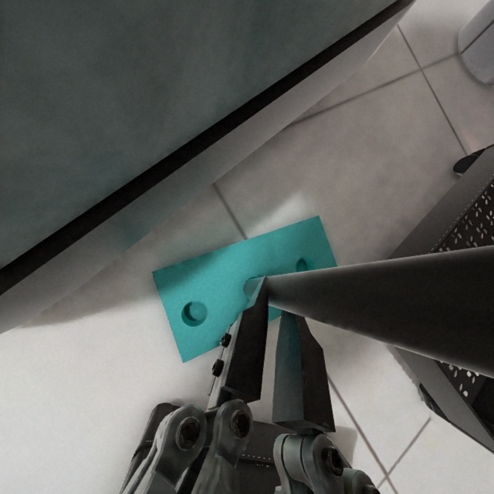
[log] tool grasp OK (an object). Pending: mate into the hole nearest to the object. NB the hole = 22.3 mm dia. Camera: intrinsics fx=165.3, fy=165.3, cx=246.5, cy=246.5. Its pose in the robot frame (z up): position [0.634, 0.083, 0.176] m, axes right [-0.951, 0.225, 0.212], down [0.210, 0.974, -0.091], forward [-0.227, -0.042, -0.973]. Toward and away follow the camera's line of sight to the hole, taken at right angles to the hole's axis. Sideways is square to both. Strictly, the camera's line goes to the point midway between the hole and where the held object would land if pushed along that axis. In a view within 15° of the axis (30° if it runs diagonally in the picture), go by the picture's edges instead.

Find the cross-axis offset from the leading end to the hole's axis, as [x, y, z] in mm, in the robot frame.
[-2.9, 1.1, 0.0]

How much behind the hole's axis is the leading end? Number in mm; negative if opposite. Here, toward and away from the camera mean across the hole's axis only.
-2.9
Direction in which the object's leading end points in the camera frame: [-0.23, 0.22, 0.95]

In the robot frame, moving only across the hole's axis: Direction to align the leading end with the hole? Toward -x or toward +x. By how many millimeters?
2.9 mm -x

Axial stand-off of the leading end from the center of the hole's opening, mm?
Unclear from this far: probably 0 to 9 mm. A closer look would settle it.

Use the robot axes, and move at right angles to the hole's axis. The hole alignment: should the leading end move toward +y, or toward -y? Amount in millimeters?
1.1 mm +y
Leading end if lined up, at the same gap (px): (256, 289)
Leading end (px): (252, 288)
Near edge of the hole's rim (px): (244, 282)
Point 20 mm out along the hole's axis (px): (260, 292)

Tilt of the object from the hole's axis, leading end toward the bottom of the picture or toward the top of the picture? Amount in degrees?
7° down

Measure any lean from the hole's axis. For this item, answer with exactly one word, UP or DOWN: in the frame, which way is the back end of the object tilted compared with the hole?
UP
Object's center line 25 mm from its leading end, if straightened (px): (260, 293)
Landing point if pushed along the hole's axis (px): (251, 288)
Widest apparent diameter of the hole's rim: 24 px
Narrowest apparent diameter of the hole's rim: 22 px
